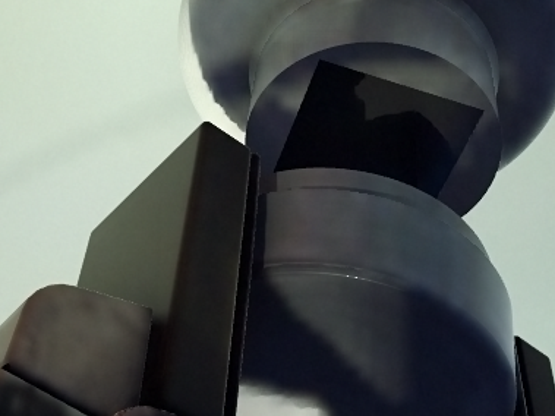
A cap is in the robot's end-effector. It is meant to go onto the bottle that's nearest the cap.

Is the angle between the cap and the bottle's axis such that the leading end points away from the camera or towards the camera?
Towards
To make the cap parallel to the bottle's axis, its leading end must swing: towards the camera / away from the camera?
Away
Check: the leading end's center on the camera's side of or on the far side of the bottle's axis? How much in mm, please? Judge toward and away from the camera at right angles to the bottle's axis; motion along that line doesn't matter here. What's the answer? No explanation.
5.8 mm to the far side
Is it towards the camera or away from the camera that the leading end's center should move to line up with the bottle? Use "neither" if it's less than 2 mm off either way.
Towards
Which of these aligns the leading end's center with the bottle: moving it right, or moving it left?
Right
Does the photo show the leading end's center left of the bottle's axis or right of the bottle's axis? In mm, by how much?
4.0 mm left
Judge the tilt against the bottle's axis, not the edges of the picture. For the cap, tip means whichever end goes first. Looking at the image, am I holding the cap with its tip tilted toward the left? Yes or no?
No
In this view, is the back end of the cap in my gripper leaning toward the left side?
Yes
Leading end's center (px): x=334, y=284
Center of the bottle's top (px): x=372, y=150
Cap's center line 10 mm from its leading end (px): x=326, y=354
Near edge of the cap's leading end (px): x=335, y=168
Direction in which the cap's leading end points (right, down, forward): [0.12, -0.65, 0.75]
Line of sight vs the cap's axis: 49°
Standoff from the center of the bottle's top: 17.8 mm
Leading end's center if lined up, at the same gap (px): x=371, y=248
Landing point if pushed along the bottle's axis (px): x=338, y=185
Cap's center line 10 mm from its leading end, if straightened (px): x=330, y=350
